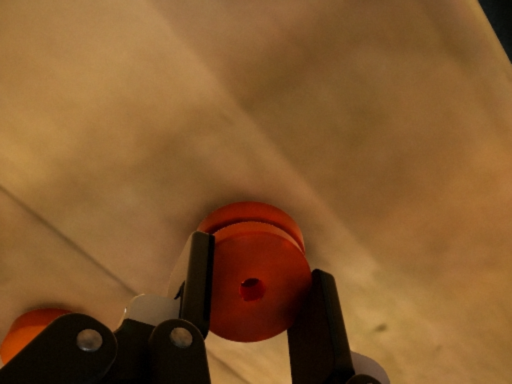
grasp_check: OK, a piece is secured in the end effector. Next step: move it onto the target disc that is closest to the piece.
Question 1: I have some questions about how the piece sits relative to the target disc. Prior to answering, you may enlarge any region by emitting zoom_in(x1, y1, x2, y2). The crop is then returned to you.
zoom_in(150, 160, 360, 370)
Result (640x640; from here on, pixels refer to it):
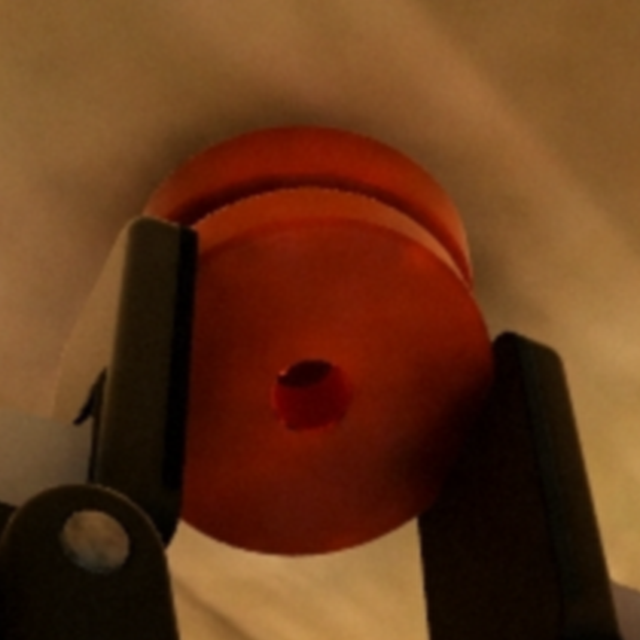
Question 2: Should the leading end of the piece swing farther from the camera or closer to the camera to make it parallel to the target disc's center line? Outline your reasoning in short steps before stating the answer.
Leading end at (299, 353)
10 mm back along its center line: (313, 400)
If it were straight, that would be at (299, 423)
The difference has a component of 19.6 px closer to the camera
At about 7.52 px/mm, that's 19.6 / 7.52 = 2.6 mm
Its rear end leans asin(2.6 / 10) = 15° that way, so its leading end points farther from the camera
Answer: Closer
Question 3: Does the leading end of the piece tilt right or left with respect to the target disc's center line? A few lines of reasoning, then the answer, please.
Leading end at (299, 353)
10 mm back along its center line: (313, 400)
If it were straight, that would be at (299, 423)
The difference has a component of 13.8 px right
At about 10.28 px/mm, that's 13.8 / 10.28 = 1.3 mm
Its rear end leans asin(1.3 / 10) = 7° that way, so its leading end points left
Answer: Left
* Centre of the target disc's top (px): (300, 314)
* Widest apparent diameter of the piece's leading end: 360 px
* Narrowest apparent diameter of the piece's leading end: 319 px
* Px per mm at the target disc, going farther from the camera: 7.2
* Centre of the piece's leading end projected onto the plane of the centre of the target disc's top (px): (298, 312)
